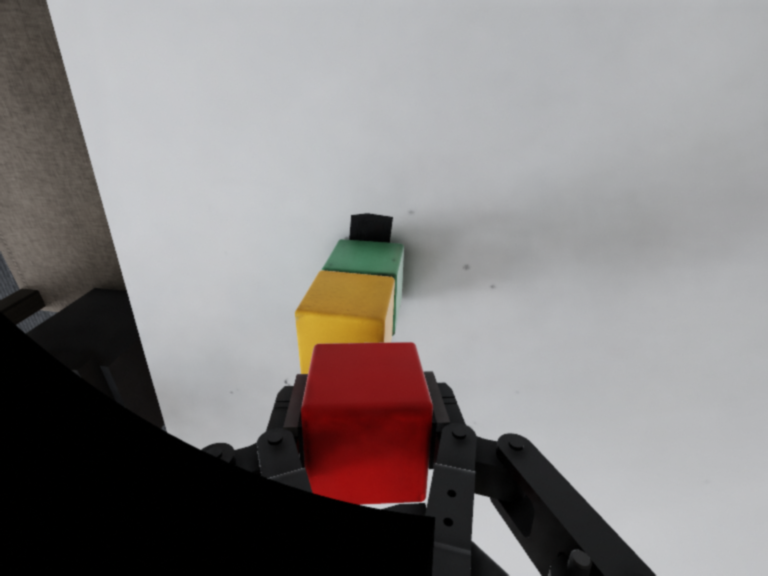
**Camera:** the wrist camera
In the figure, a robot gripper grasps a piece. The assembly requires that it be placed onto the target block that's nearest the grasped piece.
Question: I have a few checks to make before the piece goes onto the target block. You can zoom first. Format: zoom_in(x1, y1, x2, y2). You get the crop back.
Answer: zoom_in(250, 230, 560, 540)
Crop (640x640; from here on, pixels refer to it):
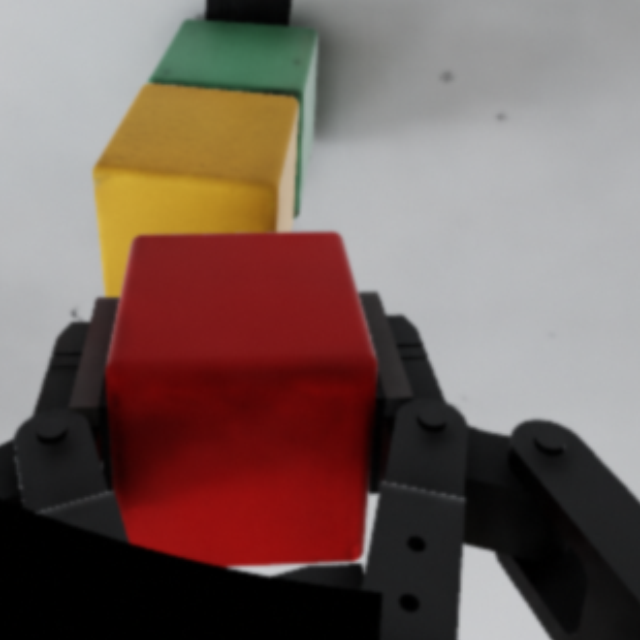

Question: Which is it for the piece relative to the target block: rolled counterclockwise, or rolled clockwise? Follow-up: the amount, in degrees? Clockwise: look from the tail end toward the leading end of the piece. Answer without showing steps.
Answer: 1 deg counterclockwise

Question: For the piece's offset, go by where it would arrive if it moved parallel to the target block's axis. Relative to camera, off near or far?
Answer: Near

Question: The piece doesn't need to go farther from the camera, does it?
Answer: Yes, it does.

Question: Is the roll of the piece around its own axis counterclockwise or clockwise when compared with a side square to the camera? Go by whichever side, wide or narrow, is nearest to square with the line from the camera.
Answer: Clockwise

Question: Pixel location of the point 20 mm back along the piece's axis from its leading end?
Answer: x=239, y=375

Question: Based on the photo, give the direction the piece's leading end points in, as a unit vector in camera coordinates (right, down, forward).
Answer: [-0.06, -0.36, 0.93]

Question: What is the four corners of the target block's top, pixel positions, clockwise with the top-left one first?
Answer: x=90, y=168, x=276, y=188, x=271, y=329, x=104, y=309

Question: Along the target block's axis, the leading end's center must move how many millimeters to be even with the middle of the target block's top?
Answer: 22.7 mm

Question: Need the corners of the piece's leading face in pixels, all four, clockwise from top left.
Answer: x=132, y=231, x=341, y=228, x=332, y=398, x=141, y=404

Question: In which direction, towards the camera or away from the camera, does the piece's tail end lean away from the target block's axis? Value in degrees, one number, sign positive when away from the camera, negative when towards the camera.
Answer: -12

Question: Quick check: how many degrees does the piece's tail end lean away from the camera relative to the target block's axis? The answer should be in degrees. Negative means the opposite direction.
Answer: -12

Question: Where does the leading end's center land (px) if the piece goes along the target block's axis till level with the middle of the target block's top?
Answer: x=253, y=256

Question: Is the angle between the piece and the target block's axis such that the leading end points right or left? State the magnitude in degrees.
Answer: 9 deg left

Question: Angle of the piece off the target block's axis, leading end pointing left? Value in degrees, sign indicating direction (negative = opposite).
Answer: 9

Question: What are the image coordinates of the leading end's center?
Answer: x=237, y=319

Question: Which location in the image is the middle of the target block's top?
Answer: x=184, y=252
